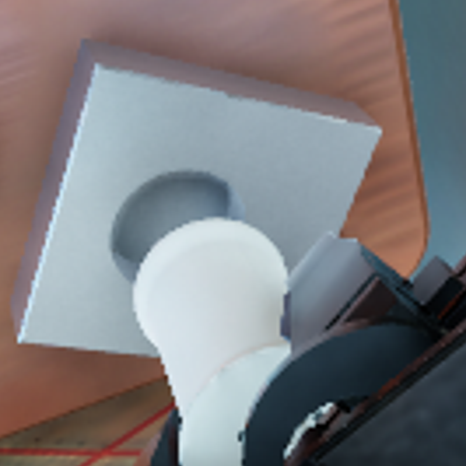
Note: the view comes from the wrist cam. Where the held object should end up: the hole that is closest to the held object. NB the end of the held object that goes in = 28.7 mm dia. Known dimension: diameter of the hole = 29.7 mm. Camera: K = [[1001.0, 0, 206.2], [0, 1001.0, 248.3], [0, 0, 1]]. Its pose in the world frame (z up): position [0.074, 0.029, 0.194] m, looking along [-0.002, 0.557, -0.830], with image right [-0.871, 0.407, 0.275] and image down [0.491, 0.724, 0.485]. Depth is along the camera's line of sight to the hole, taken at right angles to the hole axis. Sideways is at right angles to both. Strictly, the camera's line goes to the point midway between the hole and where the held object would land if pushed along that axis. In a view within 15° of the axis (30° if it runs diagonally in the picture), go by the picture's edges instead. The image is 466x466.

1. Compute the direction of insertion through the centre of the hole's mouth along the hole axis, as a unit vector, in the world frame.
[0.00, 0.00, -1.00]
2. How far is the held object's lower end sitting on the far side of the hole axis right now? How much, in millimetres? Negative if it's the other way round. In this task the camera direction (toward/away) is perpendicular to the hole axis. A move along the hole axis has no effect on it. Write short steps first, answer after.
Leading end at x=209, y=288, hole at x=179, y=234
Gap along the axis ≈ 27.3 mm
Pushed straight in, it lands at x=173, y=221
Its miss has a component of 14.8 px toward the camera
Scale that way ≈ 4.06 px/mm
Offset = 14.8 / 4.06 = 3.6 mm
So: -3.6
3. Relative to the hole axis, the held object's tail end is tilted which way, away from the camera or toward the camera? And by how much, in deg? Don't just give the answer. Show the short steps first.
Leading end at x=209, y=288
30 mm back along its center line: x=249, y=370
If it were straight, that would be at x=261, y=385
The difference has a component of 17.8 px toward the camera
At about 4.72 px/mm, that's 17.8 / 4.72 = 3.8 mm
Its tail end leans asin(3.8 / 30) = 7° that way, so its leading end points away from the camera
So: toward, 7 deg
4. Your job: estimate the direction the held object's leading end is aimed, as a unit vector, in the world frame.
[-0.01, 0.13, -0.99]
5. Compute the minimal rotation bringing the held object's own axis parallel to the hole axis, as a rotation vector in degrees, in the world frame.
[-7, -1, 0]
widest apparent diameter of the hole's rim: 141 px
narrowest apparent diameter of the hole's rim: 119 px
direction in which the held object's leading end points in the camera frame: [-0.21, -0.40, 0.89]
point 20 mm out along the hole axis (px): x=205, y=283
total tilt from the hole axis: 7 deg
